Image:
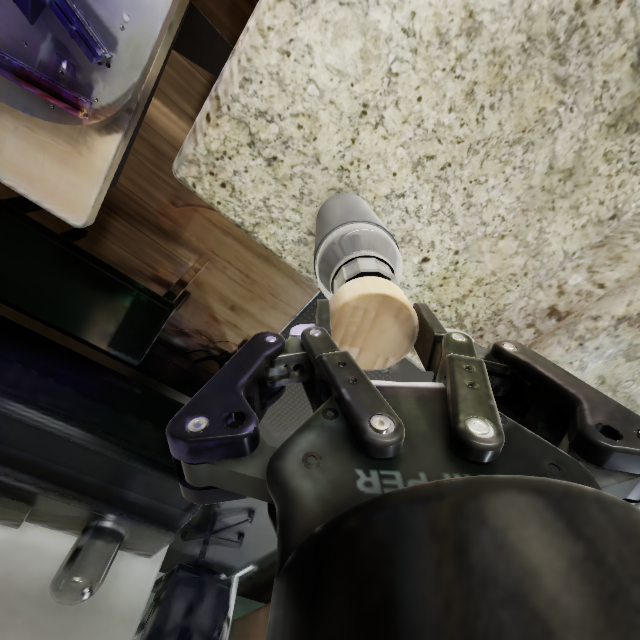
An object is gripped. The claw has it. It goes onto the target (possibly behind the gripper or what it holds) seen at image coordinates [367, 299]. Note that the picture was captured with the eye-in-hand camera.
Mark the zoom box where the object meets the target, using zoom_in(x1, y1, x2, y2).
zoom_in(280, 240, 420, 380)
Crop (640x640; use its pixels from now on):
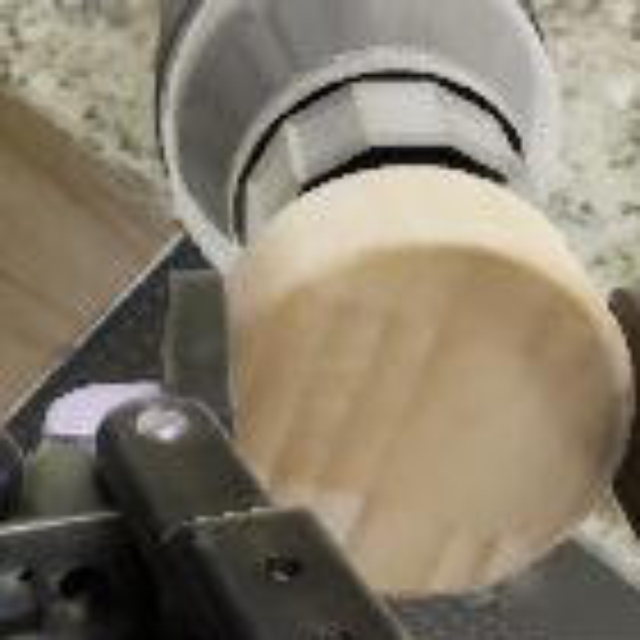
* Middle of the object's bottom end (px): (397, 343)
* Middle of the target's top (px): (401, 273)
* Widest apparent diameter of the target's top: 310 px
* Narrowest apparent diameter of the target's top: 269 px
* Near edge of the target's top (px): (362, 134)
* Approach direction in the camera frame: [0.00, -0.51, 0.86]
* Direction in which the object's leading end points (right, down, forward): [0.01, -0.45, 0.89]
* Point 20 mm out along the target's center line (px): (423, 343)
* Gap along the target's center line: 15.1 mm
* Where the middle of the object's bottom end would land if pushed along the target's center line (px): (382, 291)
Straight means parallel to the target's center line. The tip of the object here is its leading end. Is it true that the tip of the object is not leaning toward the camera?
Yes
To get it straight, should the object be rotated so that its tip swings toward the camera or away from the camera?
Toward the camera
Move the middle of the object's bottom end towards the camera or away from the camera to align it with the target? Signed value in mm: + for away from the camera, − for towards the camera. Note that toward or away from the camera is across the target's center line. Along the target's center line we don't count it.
-1.9
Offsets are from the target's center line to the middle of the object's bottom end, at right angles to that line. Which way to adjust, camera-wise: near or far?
Near.
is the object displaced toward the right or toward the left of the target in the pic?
toward the left
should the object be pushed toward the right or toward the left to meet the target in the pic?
toward the right
